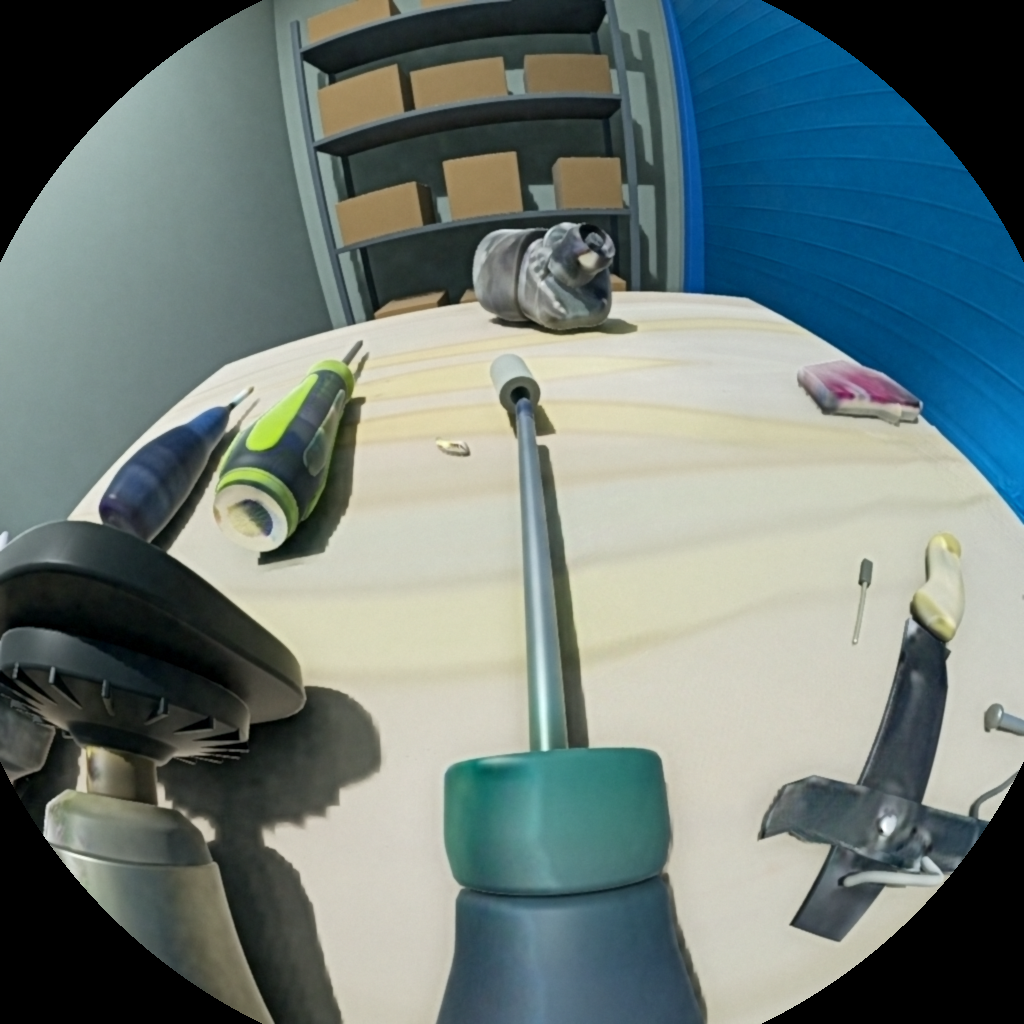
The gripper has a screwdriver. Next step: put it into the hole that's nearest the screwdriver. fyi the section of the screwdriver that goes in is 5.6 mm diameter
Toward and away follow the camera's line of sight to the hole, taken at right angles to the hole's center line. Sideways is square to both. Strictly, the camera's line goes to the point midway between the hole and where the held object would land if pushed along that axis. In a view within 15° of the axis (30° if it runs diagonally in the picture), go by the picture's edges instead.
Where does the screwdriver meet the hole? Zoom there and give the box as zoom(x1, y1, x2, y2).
zoom(470, 360, 570, 460)
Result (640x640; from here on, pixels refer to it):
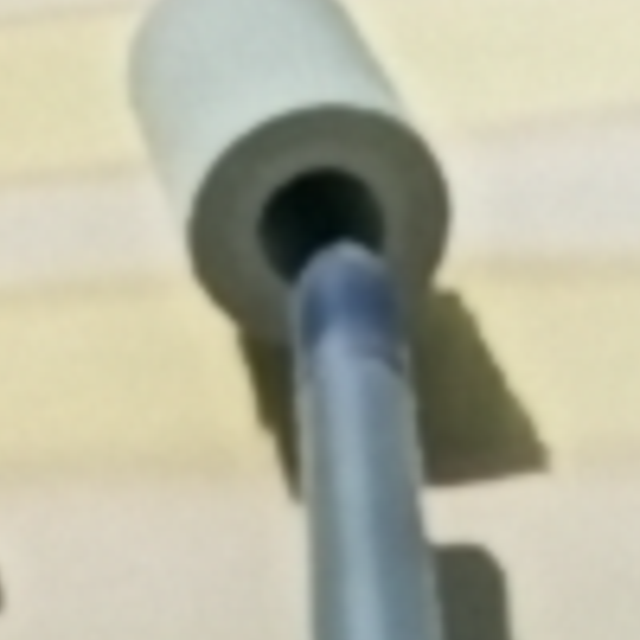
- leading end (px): (343, 271)
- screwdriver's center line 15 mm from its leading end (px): (354, 405)
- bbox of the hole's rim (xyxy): [256, 167, 386, 286]
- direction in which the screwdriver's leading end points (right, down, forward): [-0.01, -0.67, 0.74]
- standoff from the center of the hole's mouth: 5.8 mm
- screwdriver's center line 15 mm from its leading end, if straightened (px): (405, 399)
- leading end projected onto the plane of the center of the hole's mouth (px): (322, 228)

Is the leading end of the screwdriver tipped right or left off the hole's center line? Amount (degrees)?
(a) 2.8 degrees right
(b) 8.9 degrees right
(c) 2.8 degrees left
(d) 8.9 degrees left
b

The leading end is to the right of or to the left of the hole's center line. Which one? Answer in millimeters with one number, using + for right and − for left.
0.0

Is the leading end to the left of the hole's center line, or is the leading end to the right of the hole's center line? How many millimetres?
0.0 mm
